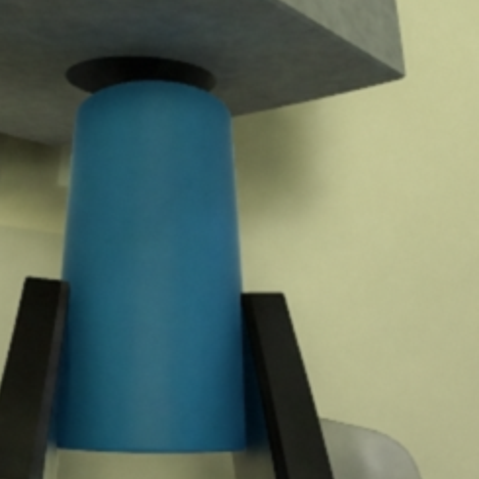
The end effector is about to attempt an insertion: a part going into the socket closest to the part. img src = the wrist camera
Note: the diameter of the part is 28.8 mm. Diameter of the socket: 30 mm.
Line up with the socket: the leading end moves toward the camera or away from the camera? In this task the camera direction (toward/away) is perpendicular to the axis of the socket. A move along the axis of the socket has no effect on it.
Away

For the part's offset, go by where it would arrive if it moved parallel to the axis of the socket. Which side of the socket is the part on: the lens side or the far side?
the lens side

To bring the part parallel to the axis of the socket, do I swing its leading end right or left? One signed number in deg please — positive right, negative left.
1

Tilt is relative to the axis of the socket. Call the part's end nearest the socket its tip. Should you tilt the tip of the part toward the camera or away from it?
toward

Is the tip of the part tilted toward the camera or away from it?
away

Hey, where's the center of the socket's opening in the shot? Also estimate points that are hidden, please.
[141, 81]

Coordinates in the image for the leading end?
[153, 122]

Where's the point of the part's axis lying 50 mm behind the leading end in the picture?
[150, 397]

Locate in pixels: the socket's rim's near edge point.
[141, 56]

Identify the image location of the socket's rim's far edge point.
[140, 101]

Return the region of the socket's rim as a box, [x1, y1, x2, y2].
[65, 56, 216, 101]

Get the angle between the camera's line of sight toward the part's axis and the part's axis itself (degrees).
60°

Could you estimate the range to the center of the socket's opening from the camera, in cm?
12.5 cm

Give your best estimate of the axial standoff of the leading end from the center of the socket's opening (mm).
9.6 mm

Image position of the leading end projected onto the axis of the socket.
[138, 128]

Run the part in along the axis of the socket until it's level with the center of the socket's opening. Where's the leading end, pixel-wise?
[155, 73]
